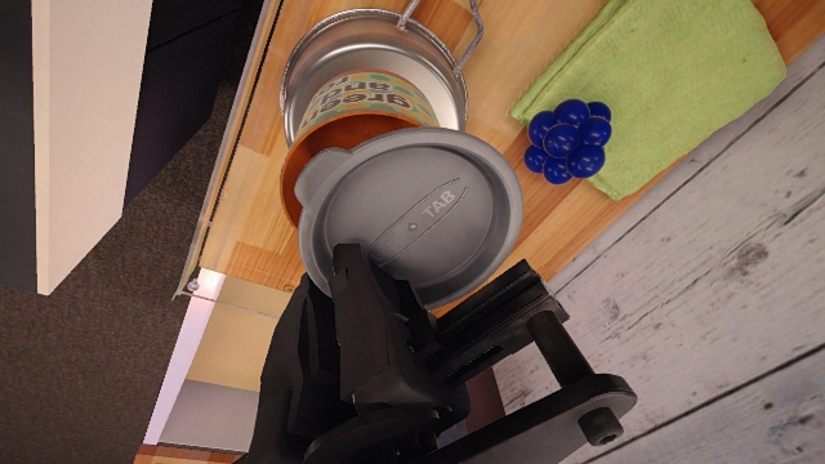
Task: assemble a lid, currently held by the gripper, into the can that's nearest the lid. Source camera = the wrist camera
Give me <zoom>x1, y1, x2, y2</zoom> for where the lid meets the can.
<zoom>180, 0, 640, 460</zoom>
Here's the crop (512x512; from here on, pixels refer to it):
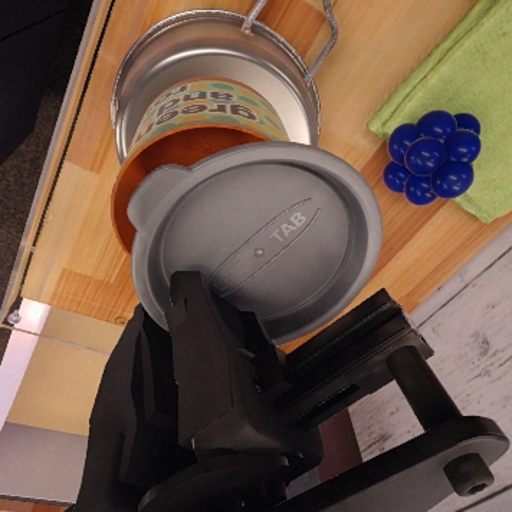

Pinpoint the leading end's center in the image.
(258, 251)

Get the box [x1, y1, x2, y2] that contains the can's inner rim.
[114, 127, 309, 291]

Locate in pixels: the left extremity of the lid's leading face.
(157, 267)

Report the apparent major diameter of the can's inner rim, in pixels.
196 px

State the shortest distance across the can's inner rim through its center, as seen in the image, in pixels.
163 px

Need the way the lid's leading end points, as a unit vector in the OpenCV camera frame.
[-0.22, -0.59, 0.78]

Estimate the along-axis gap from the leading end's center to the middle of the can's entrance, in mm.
21 mm

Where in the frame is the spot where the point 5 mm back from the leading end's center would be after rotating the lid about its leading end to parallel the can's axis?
(260, 263)

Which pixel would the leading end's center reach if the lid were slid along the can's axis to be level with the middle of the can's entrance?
(252, 210)

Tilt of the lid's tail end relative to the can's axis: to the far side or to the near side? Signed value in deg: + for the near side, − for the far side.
1

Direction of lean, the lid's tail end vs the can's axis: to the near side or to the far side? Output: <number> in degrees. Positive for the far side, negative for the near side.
-1

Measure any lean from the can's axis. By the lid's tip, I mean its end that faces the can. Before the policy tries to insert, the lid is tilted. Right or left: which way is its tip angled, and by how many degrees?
Left, 7 degrees

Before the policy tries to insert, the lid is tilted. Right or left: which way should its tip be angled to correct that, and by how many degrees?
Right, 7 degrees

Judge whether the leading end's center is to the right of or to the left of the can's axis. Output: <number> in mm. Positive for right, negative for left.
12

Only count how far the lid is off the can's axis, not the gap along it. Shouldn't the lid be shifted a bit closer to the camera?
No

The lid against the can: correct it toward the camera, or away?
away
